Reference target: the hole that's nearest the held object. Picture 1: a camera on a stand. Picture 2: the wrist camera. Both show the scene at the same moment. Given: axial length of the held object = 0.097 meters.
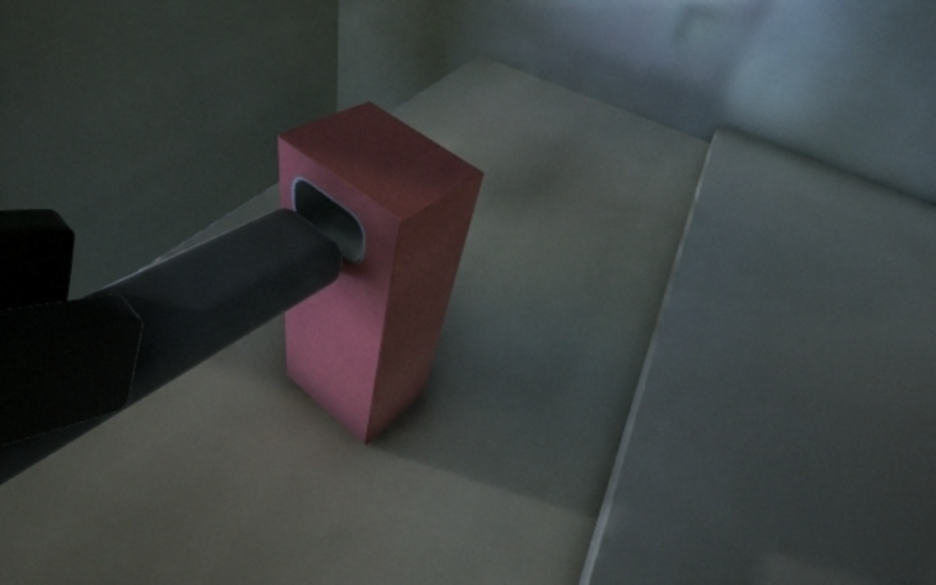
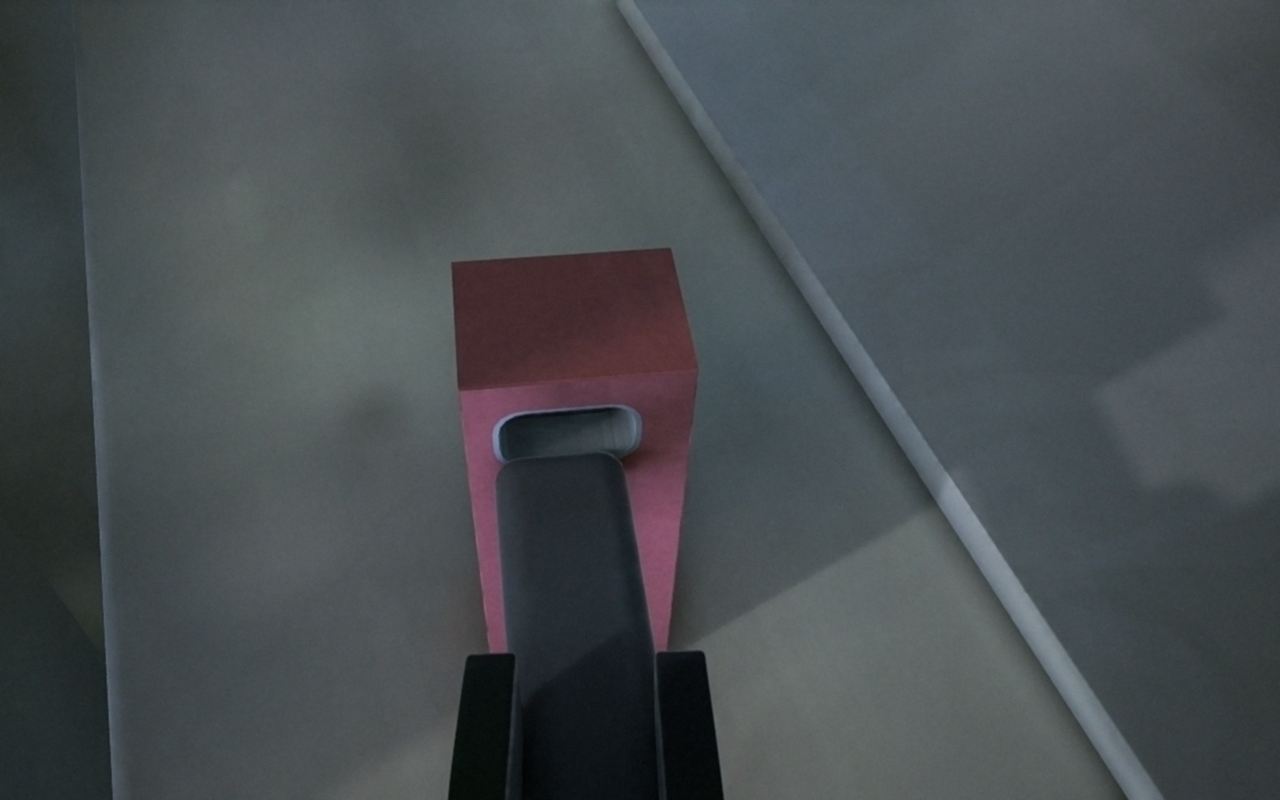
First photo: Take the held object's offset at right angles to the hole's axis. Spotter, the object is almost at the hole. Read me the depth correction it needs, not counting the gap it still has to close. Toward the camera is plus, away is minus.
+6.7 mm
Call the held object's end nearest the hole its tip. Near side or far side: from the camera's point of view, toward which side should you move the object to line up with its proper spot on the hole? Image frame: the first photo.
Near side
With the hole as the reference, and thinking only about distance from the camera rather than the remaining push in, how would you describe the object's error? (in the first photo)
Further from the camera than the target
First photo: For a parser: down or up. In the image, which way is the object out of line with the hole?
down
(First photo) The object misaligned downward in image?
Yes
